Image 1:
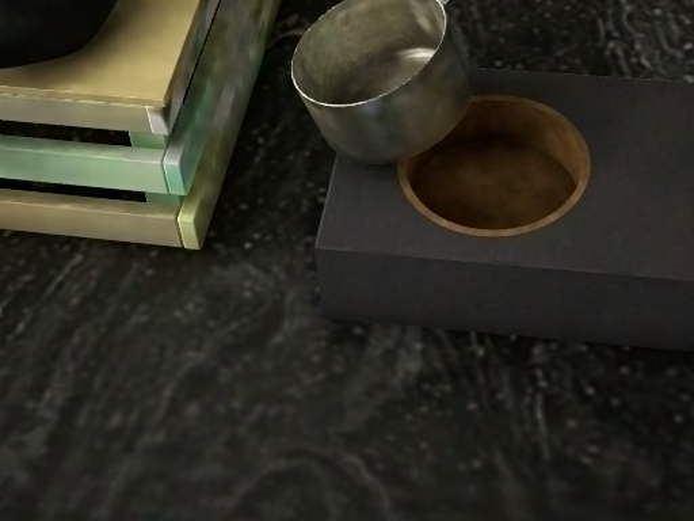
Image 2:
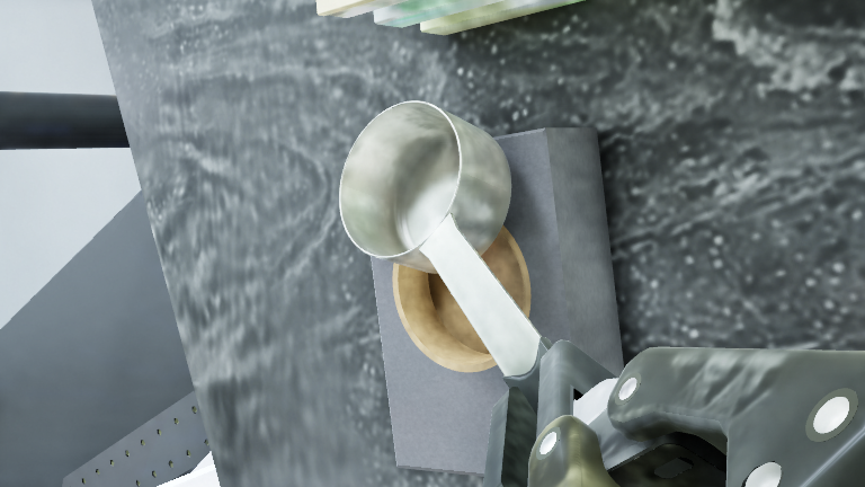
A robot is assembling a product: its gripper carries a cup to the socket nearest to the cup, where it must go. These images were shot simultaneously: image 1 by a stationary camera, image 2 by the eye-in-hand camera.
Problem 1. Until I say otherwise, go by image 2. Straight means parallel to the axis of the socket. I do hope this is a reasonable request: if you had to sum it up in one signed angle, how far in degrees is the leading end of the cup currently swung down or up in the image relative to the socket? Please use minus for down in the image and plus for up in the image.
-18°
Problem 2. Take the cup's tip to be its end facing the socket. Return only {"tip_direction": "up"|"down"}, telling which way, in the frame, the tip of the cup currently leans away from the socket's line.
{"tip_direction": "down"}
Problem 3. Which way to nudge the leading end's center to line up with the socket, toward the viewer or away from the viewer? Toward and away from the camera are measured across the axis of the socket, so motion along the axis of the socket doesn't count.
Away
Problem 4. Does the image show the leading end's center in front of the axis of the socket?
Yes
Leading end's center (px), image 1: (401, 108)
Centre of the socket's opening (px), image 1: (493, 162)
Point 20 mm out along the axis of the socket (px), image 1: (493, 108)
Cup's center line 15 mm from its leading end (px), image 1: (380, 68)
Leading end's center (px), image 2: (453, 201)
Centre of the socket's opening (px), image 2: (457, 287)
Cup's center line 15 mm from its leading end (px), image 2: (419, 187)
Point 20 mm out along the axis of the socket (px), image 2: (414, 298)
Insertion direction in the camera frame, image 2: [0.61, -0.10, 0.78]
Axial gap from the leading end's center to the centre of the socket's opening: 9 mm
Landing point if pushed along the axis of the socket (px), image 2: (471, 199)
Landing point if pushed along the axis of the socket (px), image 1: (402, 131)
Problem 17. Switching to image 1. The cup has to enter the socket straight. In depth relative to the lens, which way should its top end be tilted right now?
Toward the lens
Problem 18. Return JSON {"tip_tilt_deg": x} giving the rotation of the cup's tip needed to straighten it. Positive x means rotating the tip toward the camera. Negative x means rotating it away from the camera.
{"tip_tilt_deg": -2}
